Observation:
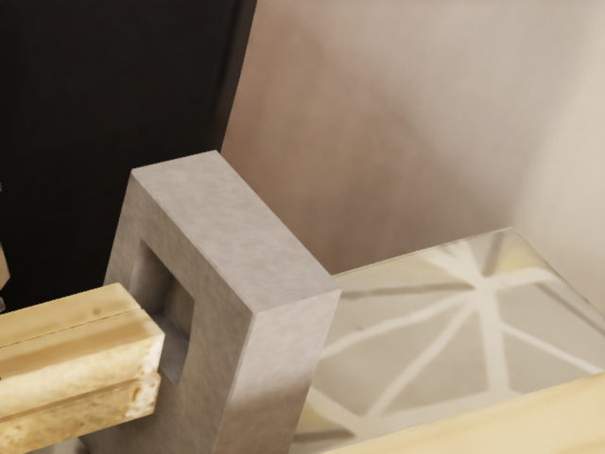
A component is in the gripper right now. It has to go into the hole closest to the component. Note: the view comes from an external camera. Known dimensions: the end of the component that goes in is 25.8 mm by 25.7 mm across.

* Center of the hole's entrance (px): (159, 313)
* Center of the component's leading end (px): (137, 346)
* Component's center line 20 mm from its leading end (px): (73, 365)
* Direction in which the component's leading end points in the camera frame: [0.80, -0.22, 0.56]
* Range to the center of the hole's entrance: 58.3 cm
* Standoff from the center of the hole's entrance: 2.7 mm
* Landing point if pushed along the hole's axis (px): (146, 344)

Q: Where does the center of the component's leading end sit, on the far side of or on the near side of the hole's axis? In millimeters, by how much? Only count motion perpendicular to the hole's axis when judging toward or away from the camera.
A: Far side, 10.8 mm

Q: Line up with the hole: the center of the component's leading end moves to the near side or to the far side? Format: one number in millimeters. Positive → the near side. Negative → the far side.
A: 10.8
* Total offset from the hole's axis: 12.9 mm
